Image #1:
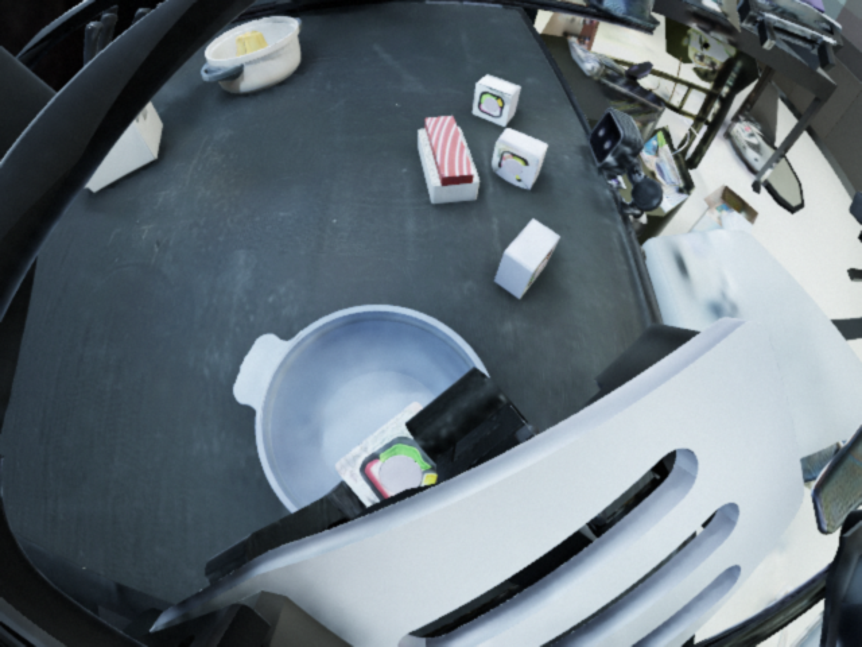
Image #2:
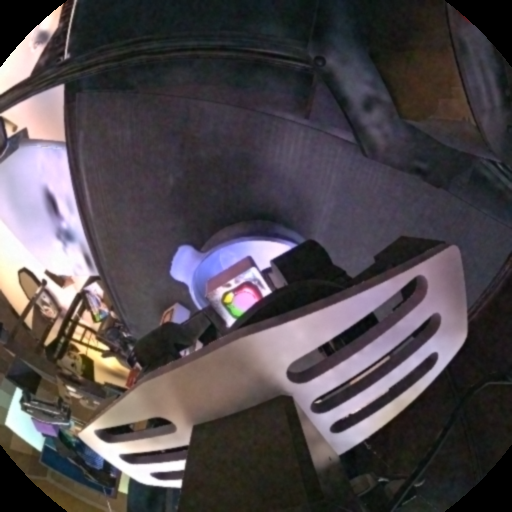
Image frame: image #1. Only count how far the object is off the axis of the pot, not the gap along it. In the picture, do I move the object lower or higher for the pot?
Move it higher in the picture.
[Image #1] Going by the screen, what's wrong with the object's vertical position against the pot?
It's low
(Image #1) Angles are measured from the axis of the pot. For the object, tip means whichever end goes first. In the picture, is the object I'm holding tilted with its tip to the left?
No
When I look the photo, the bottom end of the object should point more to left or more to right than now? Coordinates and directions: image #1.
left
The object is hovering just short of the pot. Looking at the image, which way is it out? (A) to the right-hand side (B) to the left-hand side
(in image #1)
A
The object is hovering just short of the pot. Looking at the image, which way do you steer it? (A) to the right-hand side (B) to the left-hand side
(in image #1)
B
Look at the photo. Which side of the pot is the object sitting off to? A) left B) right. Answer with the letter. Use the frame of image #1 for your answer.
B
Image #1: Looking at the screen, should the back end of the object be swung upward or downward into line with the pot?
upward
